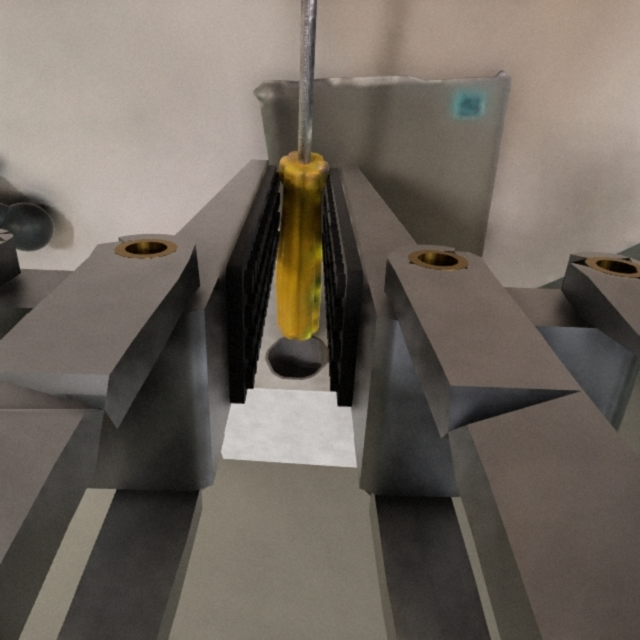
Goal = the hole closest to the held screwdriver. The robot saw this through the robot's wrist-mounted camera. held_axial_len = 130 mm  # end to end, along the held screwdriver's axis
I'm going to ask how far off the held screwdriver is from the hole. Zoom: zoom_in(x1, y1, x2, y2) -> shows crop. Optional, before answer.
zoom_in(180, 180, 450, 450)
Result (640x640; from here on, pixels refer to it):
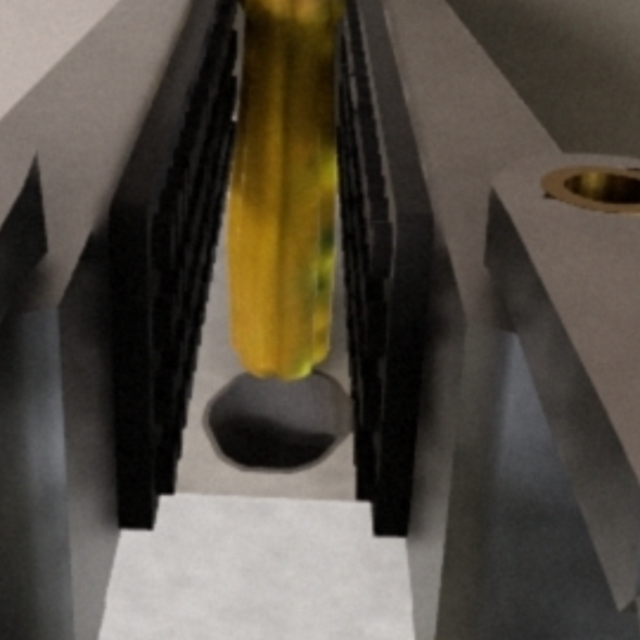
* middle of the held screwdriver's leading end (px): (279, 353)
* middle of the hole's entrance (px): (278, 415)
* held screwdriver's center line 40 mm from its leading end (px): (287, 102)
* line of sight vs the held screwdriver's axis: 43 deg
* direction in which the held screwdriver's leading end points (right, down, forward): [-0.05, 0.69, 0.72]
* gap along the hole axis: 2.5 mm
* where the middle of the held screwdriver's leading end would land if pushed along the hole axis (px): (281, 367)
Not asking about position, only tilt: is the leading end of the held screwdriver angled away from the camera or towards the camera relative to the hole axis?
away
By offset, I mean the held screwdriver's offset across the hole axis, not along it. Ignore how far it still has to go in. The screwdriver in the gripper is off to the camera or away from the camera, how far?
Away from the camera, 8.6 mm.
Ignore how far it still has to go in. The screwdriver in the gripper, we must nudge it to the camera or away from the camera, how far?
To the camera, 8.6 mm.
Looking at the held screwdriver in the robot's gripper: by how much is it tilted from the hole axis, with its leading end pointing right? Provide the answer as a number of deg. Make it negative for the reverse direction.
-6
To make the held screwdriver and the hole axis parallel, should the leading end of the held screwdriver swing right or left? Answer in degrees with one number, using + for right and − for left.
6
